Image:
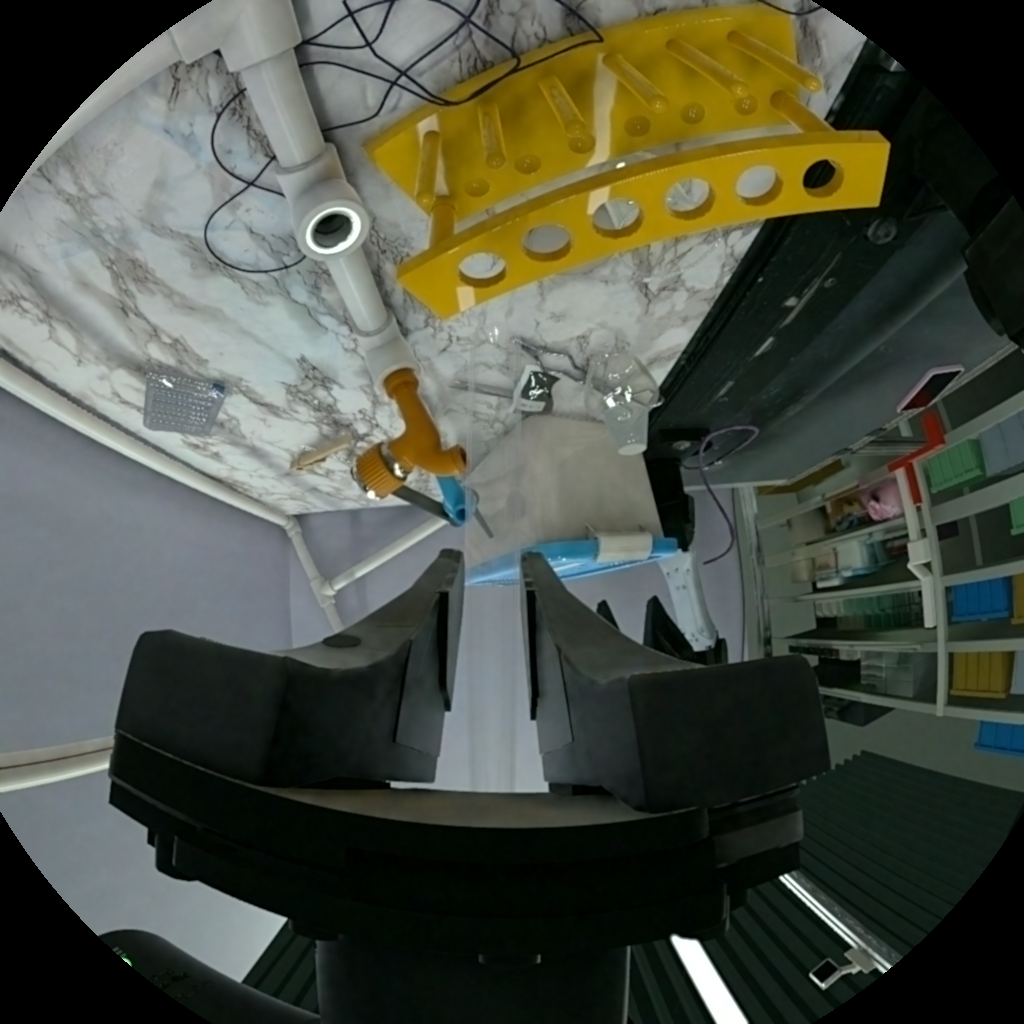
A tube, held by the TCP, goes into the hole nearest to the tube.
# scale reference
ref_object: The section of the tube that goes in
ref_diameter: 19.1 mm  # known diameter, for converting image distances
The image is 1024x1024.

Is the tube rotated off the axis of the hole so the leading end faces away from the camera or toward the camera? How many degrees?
toward, 12 degrees
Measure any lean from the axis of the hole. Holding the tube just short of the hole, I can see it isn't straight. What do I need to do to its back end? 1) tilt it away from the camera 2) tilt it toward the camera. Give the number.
2
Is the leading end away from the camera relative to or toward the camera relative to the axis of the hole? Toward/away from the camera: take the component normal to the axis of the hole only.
toward
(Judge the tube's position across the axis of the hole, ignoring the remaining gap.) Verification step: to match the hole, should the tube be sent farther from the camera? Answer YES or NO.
YES
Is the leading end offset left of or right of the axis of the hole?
right
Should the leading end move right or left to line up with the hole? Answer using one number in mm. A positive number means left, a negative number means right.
3.9
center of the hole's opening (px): (482, 271)
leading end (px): (496, 324)
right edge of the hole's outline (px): (507, 269)
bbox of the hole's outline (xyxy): [457, 253, 506, 287]
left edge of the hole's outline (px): (458, 273)
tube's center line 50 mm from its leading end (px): (493, 447)
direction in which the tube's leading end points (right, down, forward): [0.01, -1.00, 0.03]
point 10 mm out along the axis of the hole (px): (483, 286)
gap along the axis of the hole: 36.1 mm
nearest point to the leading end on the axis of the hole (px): (487, 330)
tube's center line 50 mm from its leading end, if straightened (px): (507, 438)
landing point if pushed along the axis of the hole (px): (491, 265)
